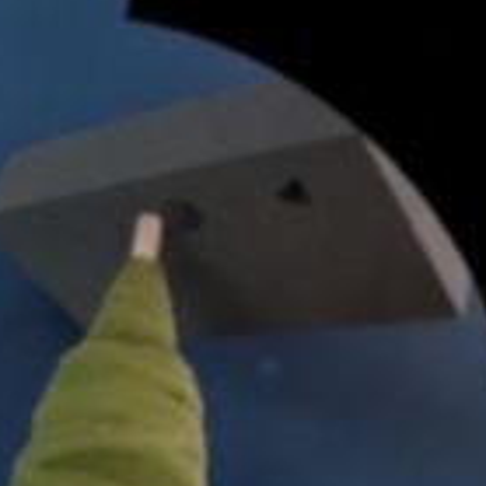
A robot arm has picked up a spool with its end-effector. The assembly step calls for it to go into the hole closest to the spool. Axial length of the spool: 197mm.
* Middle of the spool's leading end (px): (150, 219)
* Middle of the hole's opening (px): (180, 214)
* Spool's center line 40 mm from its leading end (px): (119, 423)
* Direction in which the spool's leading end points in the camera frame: [0.09, -0.85, 0.51]
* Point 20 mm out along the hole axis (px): (142, 304)
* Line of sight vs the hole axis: 53°
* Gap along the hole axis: 1.1 mm
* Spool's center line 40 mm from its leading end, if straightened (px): (65, 409)
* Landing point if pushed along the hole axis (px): (152, 214)
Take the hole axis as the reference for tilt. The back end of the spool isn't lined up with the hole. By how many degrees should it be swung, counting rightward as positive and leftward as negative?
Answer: -13°
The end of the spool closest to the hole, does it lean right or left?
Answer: It leans left.
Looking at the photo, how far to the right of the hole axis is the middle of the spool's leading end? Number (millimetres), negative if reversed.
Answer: -4.6
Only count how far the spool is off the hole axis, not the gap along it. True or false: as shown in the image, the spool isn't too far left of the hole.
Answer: False
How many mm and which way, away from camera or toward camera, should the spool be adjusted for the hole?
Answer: 3.5 mm toward the camera.
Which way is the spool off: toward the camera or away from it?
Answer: Away from the camera, 3.5 mm.
